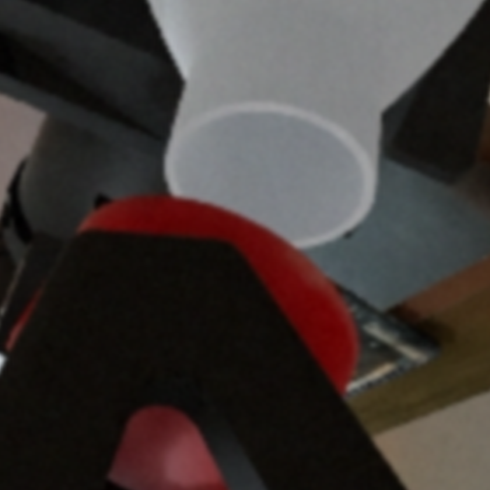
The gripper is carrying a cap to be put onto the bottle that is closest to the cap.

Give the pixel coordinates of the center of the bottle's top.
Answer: [267, 181]
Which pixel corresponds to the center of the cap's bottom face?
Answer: [210, 306]
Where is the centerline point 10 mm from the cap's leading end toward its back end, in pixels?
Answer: [170, 383]
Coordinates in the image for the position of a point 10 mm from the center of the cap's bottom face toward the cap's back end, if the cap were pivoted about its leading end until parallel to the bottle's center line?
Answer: [191, 390]
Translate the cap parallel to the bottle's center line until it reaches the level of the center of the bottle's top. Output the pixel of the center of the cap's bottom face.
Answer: [241, 164]
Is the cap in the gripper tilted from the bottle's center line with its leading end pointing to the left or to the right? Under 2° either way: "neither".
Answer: right
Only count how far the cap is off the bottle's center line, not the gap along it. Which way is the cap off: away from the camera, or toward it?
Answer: toward
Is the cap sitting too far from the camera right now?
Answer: No
